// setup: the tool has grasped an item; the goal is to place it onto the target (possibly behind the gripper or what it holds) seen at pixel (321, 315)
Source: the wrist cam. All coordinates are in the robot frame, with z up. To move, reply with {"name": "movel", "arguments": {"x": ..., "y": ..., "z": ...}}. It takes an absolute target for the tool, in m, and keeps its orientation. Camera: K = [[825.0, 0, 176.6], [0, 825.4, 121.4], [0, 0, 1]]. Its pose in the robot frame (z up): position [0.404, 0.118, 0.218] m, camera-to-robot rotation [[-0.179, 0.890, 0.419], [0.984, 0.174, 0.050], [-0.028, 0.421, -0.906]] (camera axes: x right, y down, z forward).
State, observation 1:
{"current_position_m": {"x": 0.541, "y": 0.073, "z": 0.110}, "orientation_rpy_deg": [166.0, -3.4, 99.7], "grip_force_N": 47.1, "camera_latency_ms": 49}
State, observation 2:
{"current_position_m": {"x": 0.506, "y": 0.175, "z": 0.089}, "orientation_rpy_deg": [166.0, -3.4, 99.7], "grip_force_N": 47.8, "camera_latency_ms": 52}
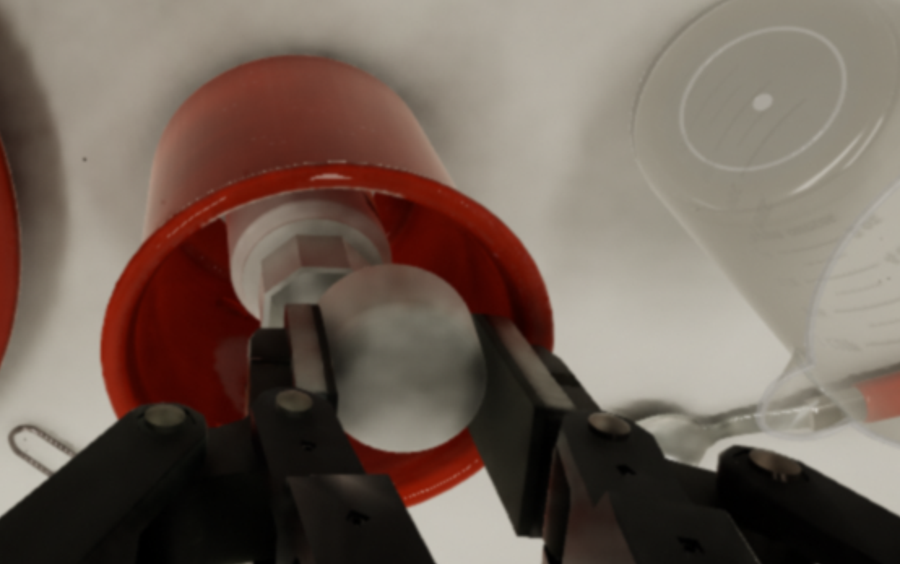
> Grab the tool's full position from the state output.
{"x": 0.506, "y": 0.175, "z": 0.089}
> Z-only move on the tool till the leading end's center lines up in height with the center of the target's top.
{"name": "movel", "arguments": {"x": 0.506, "y": 0.175, "z": 0.075}}
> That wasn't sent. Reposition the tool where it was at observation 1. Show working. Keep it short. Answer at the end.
Now at {"x": 0.506, "y": 0.175, "z": 0.089}
Move by {"x": 0.035, "y": -0.102, "z": 0.021}
x: 0.506 + 0.035 = 0.541
y: 0.175 - 0.102 = 0.073
z: 0.089 + 0.021 = 0.110
=> {"name": "movel", "arguments": {"x": 0.541, "y": 0.073, "z": 0.110}}
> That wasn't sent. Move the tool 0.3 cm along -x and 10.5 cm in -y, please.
{"name": "movel", "arguments": {"x": 0.503, "y": 0.070, "z": 0.089}}
